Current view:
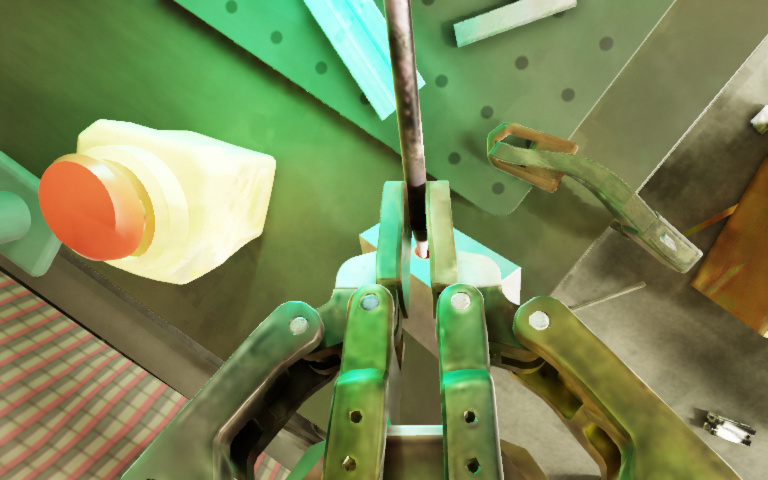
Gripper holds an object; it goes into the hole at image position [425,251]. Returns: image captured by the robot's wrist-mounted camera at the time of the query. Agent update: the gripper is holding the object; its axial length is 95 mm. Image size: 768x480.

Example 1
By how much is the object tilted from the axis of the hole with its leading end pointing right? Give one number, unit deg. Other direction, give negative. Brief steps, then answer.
Leading end at (423, 256)
50 mm back along its center line: (409, 124)
If it were straight, that would be at (407, 126)
The difference has a component of 2.0 px right
At about 3.5 px/mm, that's 2.0 / 3.5 = 0.6 mm
Its back end leans asin(0.6 / 50) = 1° that way, so its leading end points left
=> -1
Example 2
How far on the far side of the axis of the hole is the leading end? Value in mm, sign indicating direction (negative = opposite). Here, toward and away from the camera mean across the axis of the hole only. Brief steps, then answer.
Leading end at (423, 256), hole at (425, 251)
Gap along the axis ≈ 6.8 mm
Pushed straight in, it lands at (424, 270)
Its miss has a component of 18.5 px towards the camera
Scale that way ≈ 1.84 px/mm
Offset = 18.5 / 1.84 = 10.1 mm
=> -10.1
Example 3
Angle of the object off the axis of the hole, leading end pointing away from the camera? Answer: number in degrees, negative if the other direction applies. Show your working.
If it were straight, the object would be seen about 48° from end-on
It's seen about 49° from end-on
Its back end leans 49 - 48 = 1° away from the camera, so its leading end points towards the camera
=> -1
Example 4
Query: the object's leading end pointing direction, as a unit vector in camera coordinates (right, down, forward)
[0.13, 0.77, 0.62]
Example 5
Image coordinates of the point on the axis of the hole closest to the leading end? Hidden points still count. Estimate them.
(423, 237)
